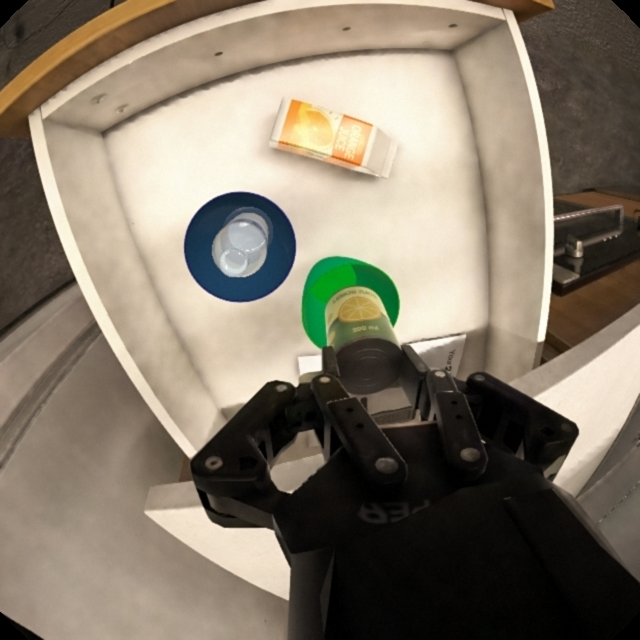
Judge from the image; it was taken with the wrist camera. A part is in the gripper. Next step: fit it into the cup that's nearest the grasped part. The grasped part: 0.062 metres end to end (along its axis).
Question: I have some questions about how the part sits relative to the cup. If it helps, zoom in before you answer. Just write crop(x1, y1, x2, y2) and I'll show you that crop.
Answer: crop(280, 200, 470, 390)
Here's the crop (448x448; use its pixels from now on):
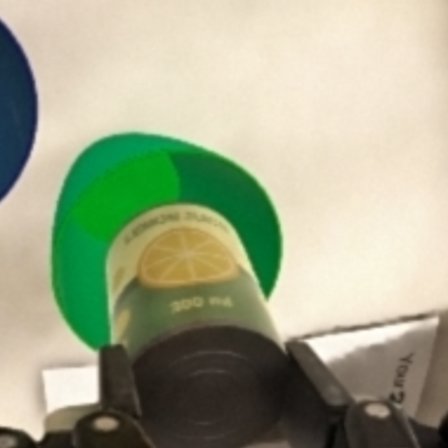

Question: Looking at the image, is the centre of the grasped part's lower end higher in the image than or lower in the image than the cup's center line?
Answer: higher

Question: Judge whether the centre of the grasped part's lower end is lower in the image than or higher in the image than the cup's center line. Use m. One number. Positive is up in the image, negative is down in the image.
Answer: +0.0052

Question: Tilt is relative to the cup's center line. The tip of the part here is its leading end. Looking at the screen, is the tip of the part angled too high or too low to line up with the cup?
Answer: Too high

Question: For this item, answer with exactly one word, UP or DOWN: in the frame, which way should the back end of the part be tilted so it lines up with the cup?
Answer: UP

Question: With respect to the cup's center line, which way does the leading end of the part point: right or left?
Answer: right

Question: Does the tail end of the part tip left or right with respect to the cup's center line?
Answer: left

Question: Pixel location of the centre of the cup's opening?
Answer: [171, 265]

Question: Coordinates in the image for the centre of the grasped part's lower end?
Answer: [174, 262]

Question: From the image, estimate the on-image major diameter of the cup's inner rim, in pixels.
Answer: 230 px

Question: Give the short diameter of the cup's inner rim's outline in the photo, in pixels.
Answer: 203 px

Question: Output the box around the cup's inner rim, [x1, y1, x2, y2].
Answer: [55, 153, 279, 364]

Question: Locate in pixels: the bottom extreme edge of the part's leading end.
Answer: [170, 318]

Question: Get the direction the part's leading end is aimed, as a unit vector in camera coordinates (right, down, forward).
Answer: [-0.03, -0.54, 0.84]

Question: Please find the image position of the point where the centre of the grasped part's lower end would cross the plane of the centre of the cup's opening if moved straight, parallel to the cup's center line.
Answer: [167, 251]

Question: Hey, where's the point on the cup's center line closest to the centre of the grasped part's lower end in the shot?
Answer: [179, 277]

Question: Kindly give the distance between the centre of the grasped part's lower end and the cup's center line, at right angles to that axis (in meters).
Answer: 0.0055 m
